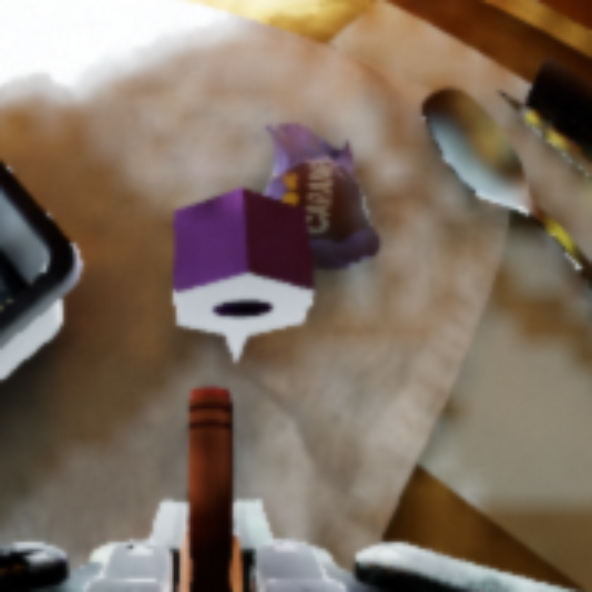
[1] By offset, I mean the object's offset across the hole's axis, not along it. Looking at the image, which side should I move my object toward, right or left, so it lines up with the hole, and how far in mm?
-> Right, 10.1 mm
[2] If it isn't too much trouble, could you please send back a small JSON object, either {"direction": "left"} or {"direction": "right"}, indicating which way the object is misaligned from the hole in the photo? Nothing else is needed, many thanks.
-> {"direction": "left"}
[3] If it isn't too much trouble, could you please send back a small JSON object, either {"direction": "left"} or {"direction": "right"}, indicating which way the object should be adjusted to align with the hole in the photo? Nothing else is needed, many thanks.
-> {"direction": "right"}
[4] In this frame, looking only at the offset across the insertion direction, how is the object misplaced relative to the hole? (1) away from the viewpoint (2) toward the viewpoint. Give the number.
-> 1
